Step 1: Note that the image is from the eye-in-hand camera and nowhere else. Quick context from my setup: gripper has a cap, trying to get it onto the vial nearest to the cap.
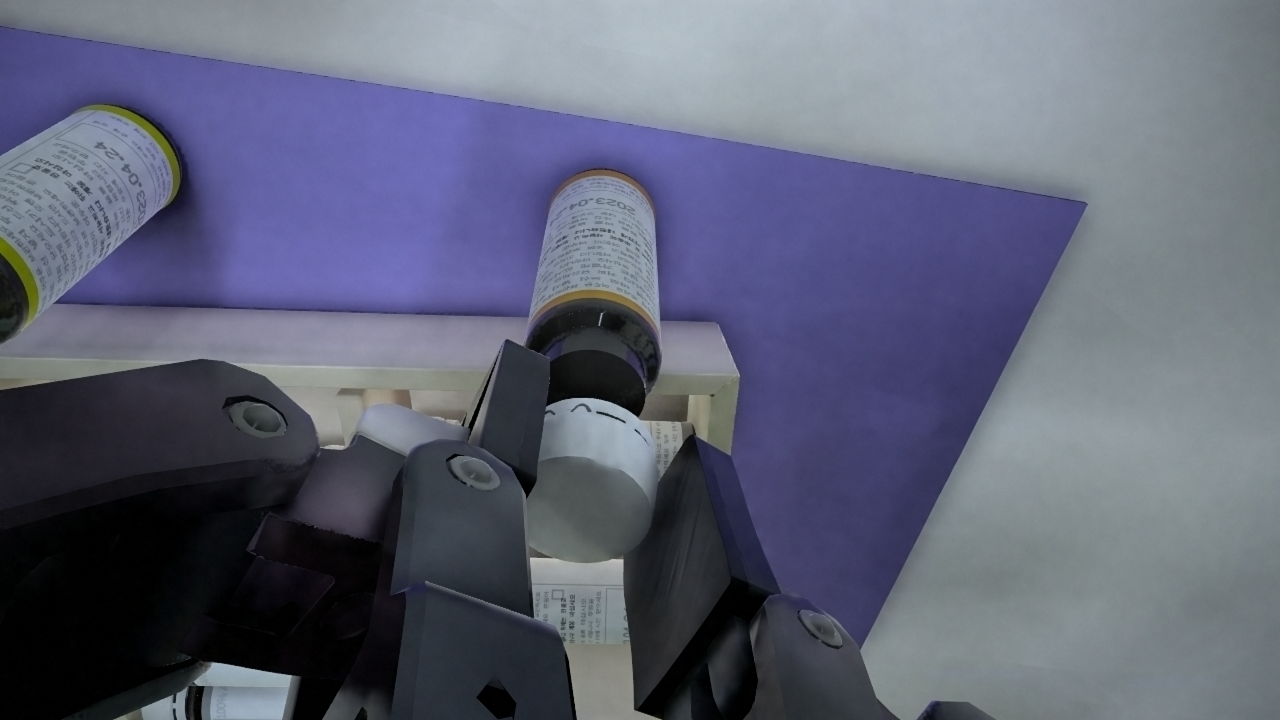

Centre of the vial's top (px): x=589, y=396
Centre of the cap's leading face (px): x=588, y=450
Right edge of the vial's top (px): x=645, y=399
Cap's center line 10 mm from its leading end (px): x=580, y=495
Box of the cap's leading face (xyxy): [522, 397, 655, 499]
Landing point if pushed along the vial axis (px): x=591, y=407
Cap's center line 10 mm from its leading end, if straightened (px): x=585, y=495
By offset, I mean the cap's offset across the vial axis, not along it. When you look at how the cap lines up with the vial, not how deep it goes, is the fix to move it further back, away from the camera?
No
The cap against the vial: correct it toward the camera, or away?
toward the camera
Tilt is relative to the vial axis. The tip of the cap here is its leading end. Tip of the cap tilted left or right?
Right
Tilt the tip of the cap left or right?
Left
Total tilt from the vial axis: 4°
